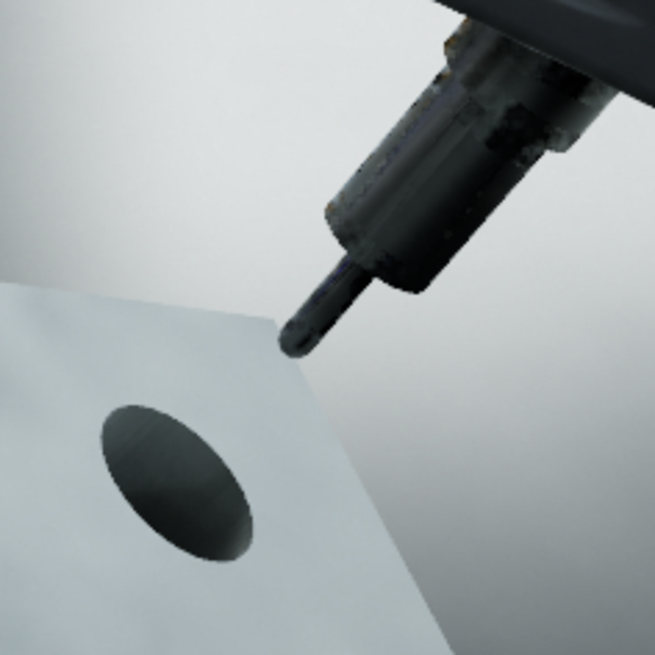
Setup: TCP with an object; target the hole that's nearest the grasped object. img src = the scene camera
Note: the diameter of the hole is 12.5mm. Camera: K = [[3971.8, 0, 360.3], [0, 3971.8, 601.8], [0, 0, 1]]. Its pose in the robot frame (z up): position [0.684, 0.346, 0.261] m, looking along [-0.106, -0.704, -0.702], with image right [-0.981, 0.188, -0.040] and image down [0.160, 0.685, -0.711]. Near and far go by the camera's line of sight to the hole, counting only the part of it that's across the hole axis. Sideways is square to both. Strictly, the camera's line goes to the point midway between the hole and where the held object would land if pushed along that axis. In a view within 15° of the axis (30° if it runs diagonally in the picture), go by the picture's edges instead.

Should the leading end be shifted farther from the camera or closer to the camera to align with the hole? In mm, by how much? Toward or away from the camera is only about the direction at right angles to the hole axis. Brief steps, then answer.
Leading end at (285,353), hole at (178,483)
Gap along the axis ≈ 12.6 mm
Pushed straight in, it lands at (158,473)
Its miss has a component of 7.6 px closer to the camera
Scale that way ≈ 8.05 px/mm
Offset = 7.6 / 8.05 = 0.9 mm
Final answer: farther, 0.9 mm

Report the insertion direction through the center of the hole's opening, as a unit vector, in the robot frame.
[0.67, -0.08, -0.73]

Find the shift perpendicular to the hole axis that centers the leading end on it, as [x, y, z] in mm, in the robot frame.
[-1.2, 0.0, -1.1]

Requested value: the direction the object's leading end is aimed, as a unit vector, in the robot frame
[0.66, 0.05, -0.75]

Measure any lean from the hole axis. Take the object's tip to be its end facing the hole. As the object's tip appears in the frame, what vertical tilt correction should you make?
Tip tilted up

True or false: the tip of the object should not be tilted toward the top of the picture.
False

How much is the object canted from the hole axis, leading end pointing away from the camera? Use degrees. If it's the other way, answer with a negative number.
-5

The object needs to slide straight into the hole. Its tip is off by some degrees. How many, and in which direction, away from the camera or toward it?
5 degrees, toward the camera.
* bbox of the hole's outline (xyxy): [100, 405, 253, 562]
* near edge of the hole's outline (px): (141,518)
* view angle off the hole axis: 59°
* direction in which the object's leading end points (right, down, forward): [-0.61, 0.67, 0.42]
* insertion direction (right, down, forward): [-0.65, 0.58, 0.50]
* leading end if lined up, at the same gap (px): (304,363)
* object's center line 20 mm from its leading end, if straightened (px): (499,149)
